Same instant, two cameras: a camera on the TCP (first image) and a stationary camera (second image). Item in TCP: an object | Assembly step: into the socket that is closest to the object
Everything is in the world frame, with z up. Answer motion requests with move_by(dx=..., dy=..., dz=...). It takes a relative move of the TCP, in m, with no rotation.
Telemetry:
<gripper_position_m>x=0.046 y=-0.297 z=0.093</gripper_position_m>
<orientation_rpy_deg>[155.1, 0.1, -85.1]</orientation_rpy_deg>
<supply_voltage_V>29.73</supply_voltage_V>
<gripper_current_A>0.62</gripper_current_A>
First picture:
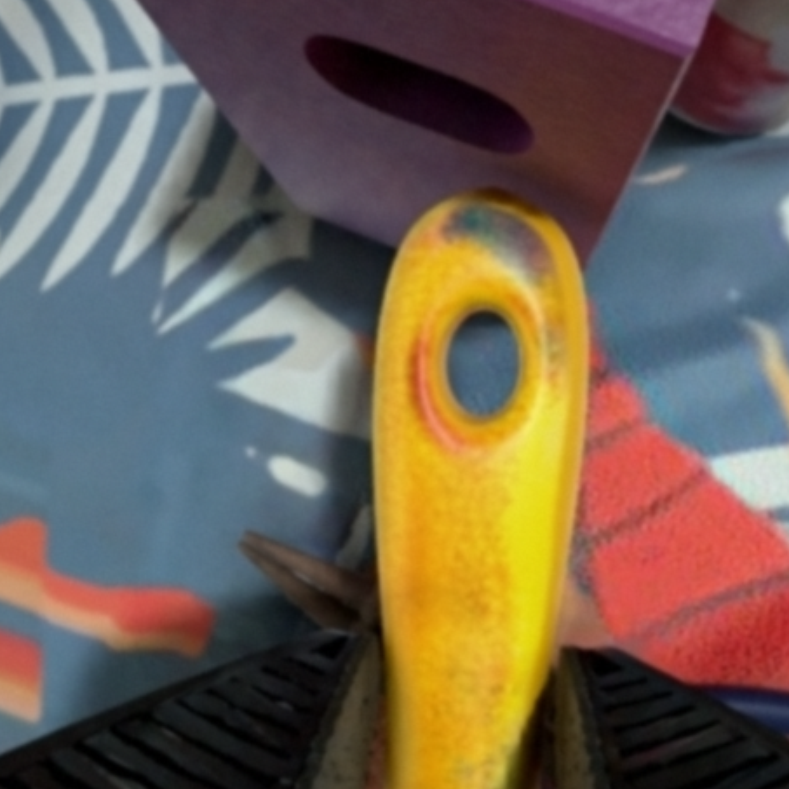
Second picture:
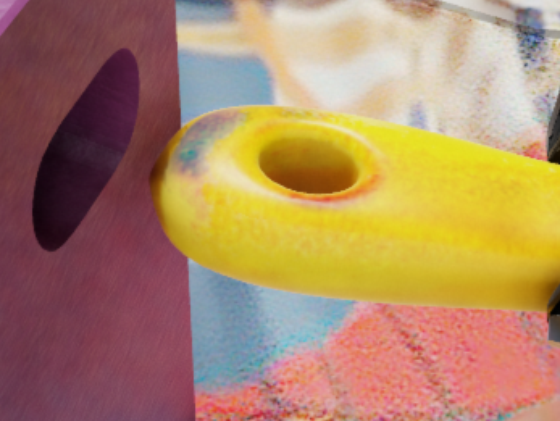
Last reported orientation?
[155.1, 0.1, -85.1]
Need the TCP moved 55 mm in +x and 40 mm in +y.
move_by(dx=0.055, dy=0.040, dz=0.000)
